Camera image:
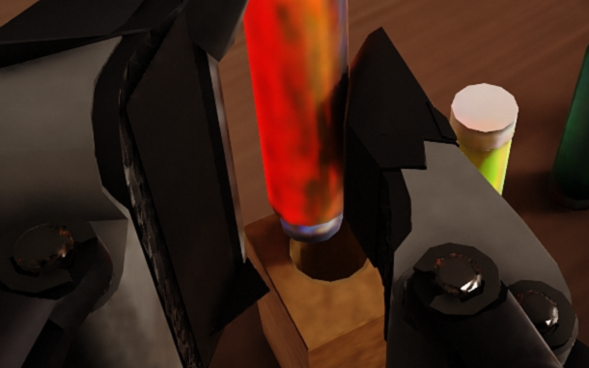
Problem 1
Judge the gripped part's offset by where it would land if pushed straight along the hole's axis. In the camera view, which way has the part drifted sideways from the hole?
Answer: To the left
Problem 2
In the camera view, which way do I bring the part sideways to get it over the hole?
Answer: To the right
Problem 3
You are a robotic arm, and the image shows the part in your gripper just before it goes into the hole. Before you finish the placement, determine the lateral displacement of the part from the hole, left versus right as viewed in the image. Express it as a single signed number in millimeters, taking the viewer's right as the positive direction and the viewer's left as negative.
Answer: -3.3 mm
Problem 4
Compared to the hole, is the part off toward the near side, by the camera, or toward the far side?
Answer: Toward the far side, 2.8 mm.
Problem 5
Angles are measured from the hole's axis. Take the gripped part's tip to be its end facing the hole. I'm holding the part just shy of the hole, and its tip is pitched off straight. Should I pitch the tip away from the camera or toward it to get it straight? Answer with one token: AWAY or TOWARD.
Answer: AWAY
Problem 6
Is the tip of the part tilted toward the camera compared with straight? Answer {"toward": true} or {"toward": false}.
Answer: {"toward": true}
